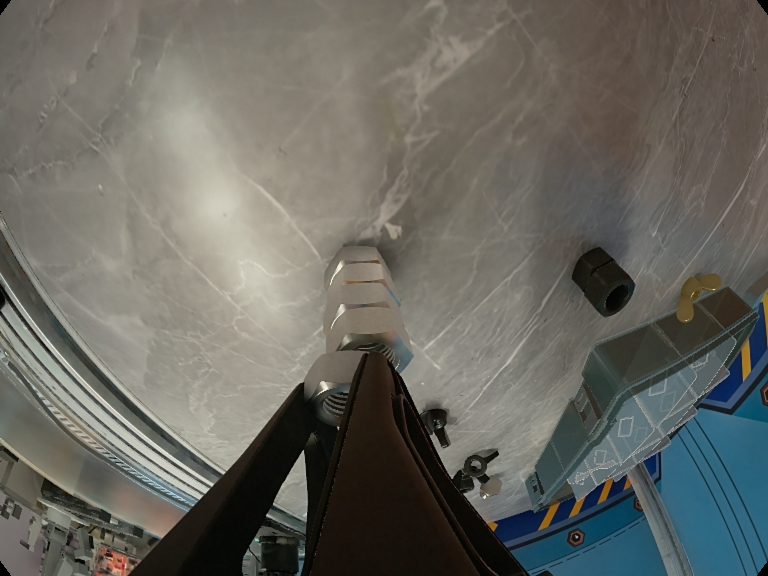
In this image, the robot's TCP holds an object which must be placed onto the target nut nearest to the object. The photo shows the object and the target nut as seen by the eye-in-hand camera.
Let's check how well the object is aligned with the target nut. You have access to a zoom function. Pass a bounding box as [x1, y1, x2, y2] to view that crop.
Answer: [260, 220, 490, 450]
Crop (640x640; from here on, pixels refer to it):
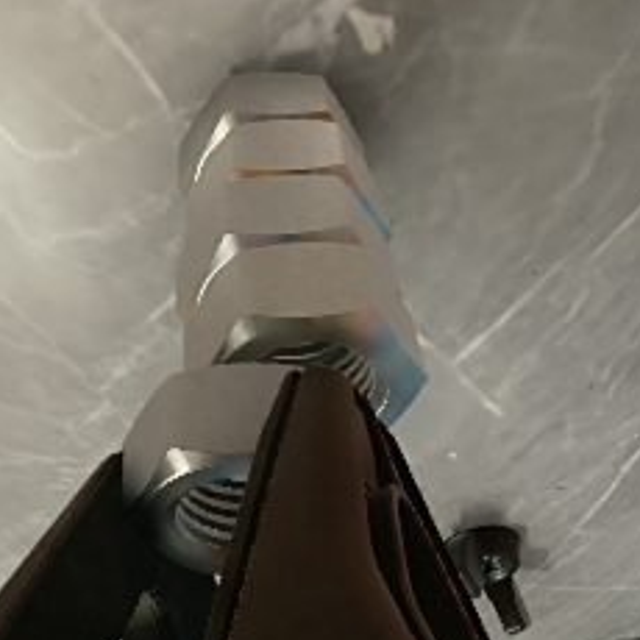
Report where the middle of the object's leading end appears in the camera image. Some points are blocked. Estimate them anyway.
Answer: (243, 432)
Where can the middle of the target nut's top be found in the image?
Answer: (306, 397)
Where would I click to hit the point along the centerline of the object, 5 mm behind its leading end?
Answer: (245, 469)
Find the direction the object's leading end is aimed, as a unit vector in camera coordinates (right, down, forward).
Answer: [-0.12, -0.59, 0.80]
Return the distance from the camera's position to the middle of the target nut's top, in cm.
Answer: 9.6 cm
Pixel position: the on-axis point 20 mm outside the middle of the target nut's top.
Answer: (327, 559)
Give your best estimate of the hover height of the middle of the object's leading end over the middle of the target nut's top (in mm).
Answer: 1.3 mm
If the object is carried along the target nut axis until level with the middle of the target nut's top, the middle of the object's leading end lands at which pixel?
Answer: (243, 423)
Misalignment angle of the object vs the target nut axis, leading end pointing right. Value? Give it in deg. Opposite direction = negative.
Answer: 0
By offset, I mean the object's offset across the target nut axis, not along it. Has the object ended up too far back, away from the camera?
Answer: Yes
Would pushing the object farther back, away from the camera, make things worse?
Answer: Yes
